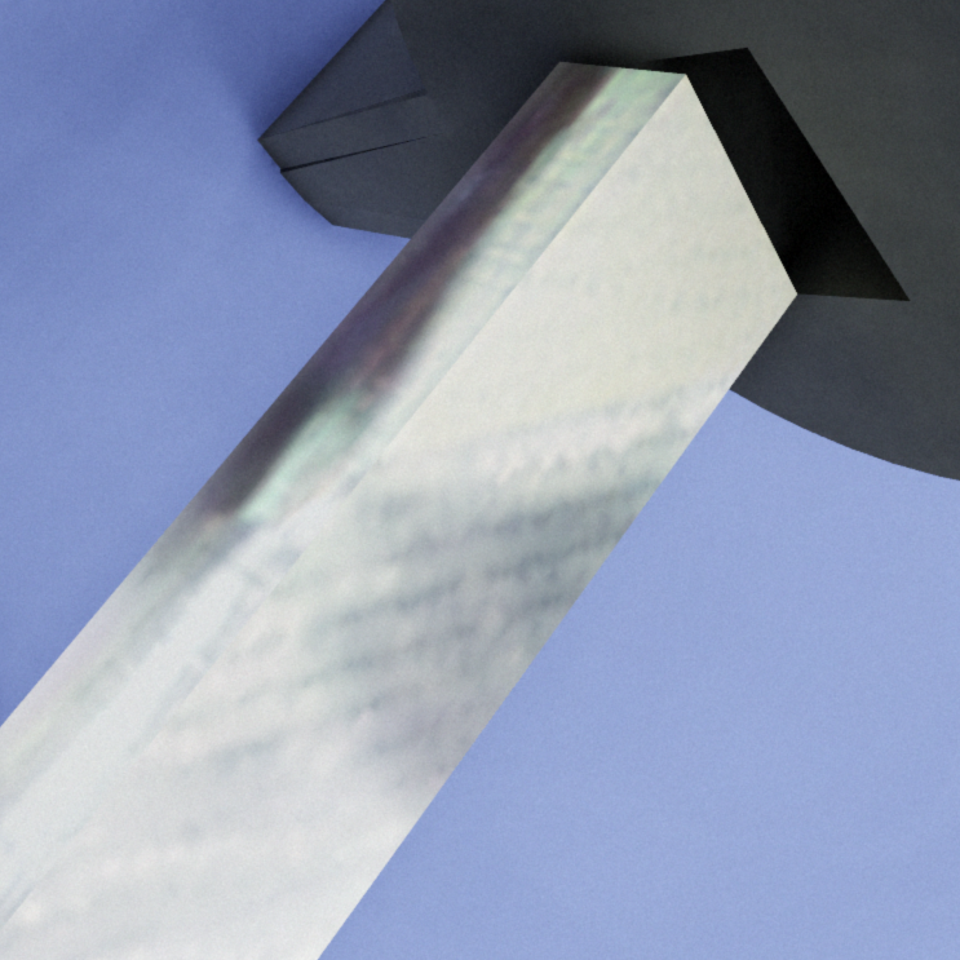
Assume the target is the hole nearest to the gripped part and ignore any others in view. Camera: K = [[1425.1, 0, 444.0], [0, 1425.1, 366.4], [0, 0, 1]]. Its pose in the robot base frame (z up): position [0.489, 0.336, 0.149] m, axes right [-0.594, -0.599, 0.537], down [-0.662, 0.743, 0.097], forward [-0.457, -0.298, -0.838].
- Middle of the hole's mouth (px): [760, 183]
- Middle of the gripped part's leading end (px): [681, 180]
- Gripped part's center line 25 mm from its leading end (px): [476, 438]
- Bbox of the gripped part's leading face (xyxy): [558, 59, 798, 295]
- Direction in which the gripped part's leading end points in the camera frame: [0.61, -0.74, 0.28]
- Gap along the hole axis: 0.4 mm
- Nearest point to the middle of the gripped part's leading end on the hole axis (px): [757, 187]
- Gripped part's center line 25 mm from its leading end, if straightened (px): [479, 438]
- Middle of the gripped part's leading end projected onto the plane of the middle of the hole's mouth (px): [684, 176]
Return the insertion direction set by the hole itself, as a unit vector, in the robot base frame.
[0.00, -1.00, 0.00]
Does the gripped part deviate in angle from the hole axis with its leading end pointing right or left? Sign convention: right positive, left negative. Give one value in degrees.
0.4
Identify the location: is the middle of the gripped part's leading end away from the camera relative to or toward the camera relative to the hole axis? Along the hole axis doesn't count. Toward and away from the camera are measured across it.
Away
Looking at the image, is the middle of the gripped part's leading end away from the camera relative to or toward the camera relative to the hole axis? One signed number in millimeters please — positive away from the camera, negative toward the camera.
5.6
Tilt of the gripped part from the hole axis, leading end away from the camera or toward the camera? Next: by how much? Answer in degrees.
1.2° toward
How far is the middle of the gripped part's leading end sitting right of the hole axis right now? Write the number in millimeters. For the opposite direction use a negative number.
-4.6
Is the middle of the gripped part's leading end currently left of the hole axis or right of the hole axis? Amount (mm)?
4.6 mm left
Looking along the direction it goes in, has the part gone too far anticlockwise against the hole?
No
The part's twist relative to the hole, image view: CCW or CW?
CW
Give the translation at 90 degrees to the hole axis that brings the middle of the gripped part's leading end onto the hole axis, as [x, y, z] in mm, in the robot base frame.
[-0.8, 0.0, 7.2]
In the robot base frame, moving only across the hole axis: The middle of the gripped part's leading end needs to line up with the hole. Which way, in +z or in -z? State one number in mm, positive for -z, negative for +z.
-7.2
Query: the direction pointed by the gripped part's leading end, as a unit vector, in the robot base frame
[0.01, -1.00, 0.02]
